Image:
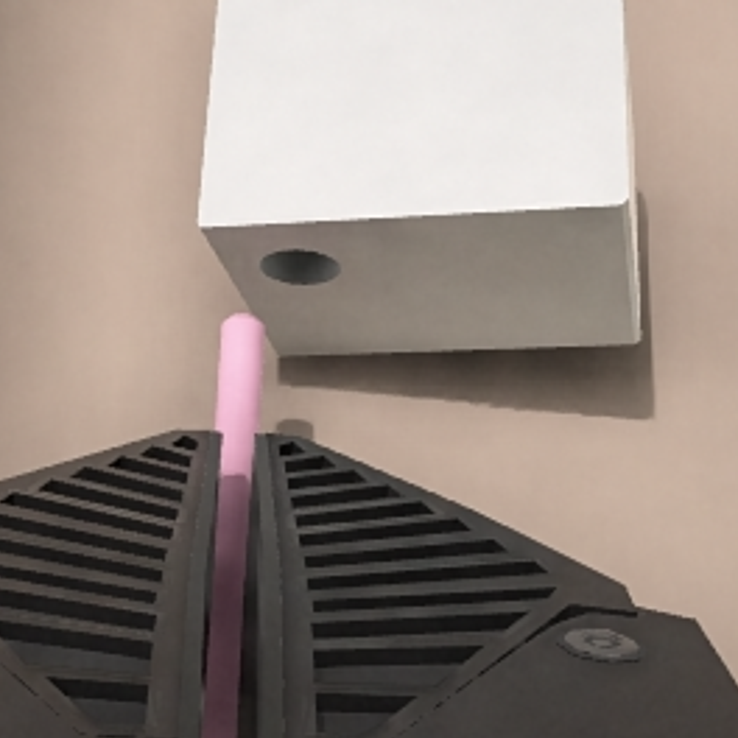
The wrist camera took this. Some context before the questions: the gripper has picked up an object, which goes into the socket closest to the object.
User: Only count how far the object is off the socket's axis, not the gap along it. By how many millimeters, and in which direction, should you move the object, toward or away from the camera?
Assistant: 2.3 mm toward the camera

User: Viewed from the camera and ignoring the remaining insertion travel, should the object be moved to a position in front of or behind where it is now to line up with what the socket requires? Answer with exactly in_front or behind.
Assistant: in_front

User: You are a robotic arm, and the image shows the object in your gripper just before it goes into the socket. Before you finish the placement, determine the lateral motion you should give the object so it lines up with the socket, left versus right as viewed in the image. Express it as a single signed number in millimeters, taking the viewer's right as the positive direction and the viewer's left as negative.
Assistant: +5.4 mm

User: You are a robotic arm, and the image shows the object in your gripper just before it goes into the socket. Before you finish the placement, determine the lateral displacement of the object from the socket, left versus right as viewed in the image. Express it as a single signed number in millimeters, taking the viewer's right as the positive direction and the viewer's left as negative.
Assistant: -5.4 mm

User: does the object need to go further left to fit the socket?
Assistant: no
